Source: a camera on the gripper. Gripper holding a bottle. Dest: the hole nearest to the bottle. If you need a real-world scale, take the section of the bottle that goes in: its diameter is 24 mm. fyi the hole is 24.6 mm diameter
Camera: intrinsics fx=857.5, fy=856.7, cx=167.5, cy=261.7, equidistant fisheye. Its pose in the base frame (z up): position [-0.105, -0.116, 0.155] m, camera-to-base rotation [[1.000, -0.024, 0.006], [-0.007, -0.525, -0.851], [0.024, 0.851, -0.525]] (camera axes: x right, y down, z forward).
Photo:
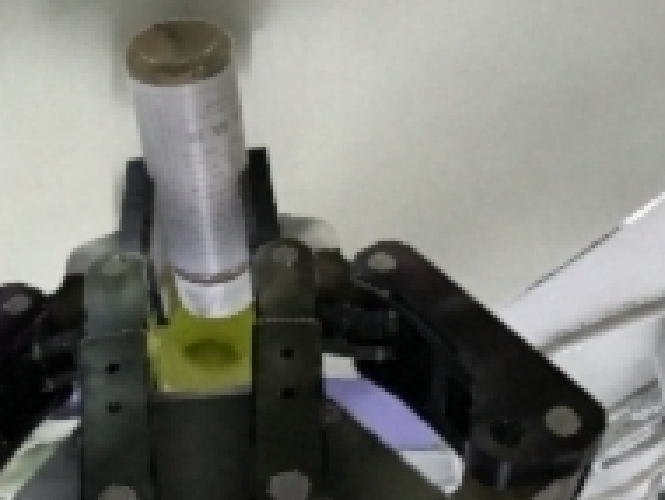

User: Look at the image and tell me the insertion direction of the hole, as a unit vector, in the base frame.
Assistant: [0.00, -1.00, 0.00]

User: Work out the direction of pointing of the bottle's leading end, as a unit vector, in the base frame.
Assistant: [0.13, -0.96, 0.25]

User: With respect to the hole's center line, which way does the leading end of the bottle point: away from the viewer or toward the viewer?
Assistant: toward

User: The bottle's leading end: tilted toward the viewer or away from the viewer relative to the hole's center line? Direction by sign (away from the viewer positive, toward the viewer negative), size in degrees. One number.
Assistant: -13.4

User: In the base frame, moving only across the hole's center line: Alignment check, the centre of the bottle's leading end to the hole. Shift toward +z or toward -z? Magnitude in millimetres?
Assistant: +z, 0.2 mm
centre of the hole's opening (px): (213, 329)
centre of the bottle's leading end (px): (217, 290)
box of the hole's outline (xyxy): [171, 293, 255, 367]
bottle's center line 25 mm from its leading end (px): (206, 221)
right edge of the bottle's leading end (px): (256, 289)
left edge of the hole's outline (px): (171, 325)
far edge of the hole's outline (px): (216, 293)
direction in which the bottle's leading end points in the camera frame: [0.15, 0.71, 0.69]
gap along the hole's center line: 22.6 mm
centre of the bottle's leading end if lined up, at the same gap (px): (216, 291)
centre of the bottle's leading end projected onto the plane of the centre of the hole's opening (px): (214, 329)
